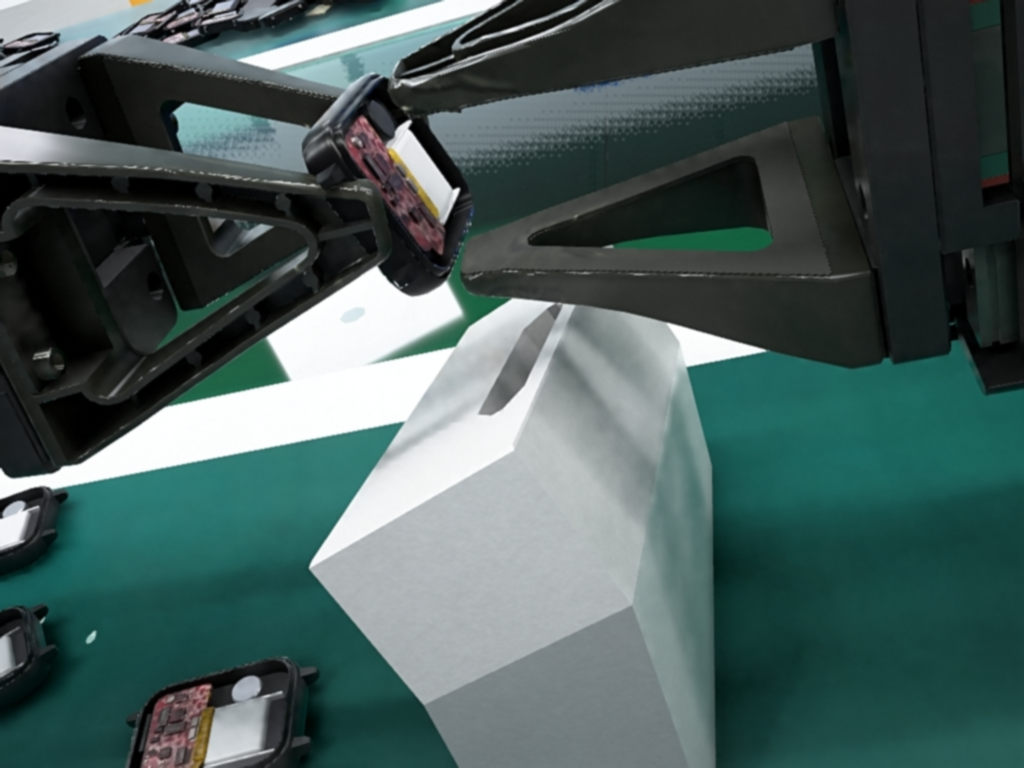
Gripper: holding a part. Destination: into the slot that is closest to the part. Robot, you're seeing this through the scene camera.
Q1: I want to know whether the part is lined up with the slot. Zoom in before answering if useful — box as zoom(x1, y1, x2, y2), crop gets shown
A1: zoom(250, 10, 720, 480)
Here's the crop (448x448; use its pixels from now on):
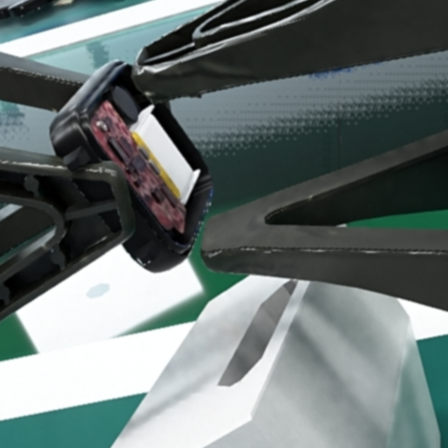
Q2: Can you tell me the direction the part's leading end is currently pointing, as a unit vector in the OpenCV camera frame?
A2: [0.56, 0.74, 0.37]
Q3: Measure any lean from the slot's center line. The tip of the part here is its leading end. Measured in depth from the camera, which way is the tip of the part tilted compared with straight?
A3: Away from the camera
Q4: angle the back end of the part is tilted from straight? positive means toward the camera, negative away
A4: +8.9°
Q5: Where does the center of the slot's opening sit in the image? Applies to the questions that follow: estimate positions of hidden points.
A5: [261, 328]
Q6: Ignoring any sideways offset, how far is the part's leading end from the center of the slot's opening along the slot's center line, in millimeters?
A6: 25 mm
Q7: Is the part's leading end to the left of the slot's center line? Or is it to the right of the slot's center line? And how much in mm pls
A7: 0 mm
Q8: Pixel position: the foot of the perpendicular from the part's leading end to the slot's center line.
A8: [191, 234]
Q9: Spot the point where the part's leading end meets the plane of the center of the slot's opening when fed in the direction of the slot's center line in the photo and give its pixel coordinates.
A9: [259, 327]
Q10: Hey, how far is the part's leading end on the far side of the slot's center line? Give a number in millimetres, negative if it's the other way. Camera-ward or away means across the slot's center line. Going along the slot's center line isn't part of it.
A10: 3
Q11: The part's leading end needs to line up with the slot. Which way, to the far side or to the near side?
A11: near side
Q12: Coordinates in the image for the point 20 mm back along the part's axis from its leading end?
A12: [134, 158]
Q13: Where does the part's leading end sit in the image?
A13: [190, 234]
